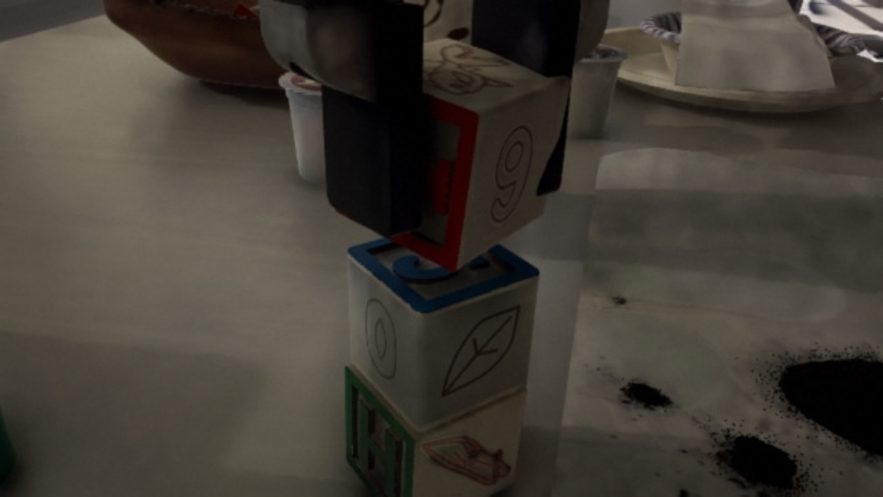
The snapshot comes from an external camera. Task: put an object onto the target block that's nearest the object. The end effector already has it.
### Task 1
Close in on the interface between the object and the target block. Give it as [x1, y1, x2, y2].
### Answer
[260, 0, 620, 360]
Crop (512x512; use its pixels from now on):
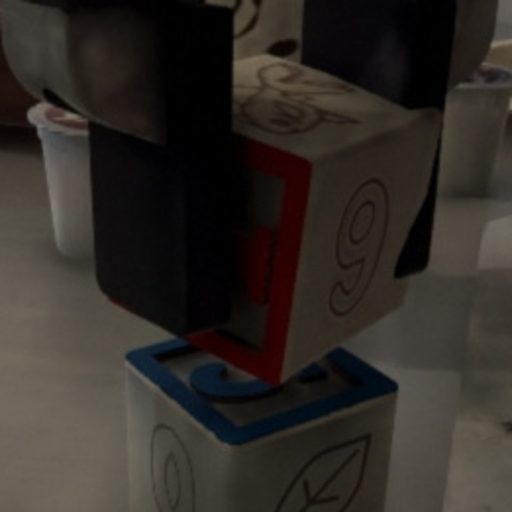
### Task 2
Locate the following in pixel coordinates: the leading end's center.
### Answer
(257, 305)
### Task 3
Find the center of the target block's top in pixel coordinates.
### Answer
(259, 368)
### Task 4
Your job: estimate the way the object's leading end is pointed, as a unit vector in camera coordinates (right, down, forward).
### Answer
[-0.11, 0.85, 0.52]
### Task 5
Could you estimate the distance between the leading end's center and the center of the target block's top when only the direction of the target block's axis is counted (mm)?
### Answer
10 mm
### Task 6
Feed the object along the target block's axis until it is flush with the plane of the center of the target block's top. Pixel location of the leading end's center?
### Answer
(255, 369)
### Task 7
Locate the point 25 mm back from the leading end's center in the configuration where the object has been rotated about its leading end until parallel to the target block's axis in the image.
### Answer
(265, 130)
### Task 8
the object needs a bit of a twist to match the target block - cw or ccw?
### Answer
cw
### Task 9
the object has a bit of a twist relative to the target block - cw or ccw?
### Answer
ccw
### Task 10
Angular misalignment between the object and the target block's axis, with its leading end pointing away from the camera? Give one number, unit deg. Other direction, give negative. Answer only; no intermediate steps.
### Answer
+3
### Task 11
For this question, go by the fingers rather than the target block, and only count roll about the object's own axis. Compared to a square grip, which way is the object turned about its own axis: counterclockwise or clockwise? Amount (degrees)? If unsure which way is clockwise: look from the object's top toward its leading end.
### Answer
Counterclockwise, 15°
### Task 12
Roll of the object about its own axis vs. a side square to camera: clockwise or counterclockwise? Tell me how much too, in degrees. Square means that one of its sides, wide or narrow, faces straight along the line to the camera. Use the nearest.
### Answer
Clockwise, 34°
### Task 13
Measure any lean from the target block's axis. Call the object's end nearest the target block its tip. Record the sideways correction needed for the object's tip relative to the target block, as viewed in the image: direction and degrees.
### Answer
Right, 4°
